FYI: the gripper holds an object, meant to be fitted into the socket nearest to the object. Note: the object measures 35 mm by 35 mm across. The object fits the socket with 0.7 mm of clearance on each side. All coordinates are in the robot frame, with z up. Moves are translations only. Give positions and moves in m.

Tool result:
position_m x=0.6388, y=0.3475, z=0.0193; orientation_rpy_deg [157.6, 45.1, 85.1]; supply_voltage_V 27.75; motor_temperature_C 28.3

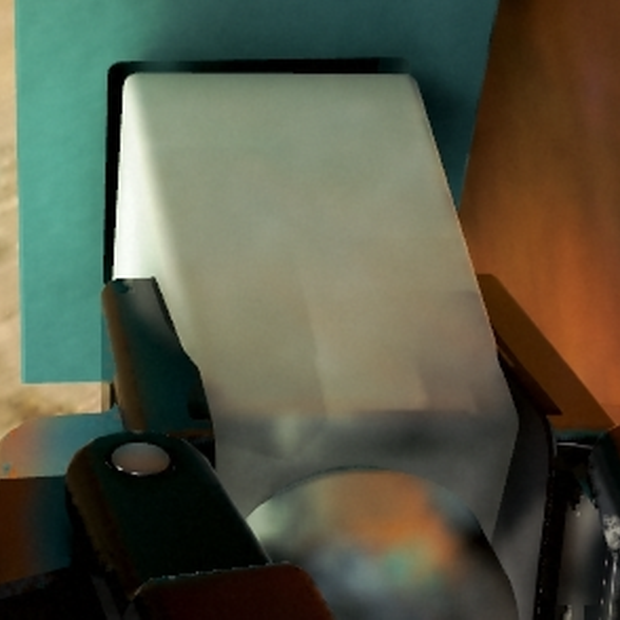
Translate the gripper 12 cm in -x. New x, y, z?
x=0.5188, y=0.3475, z=0.0193
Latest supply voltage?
27.75 V
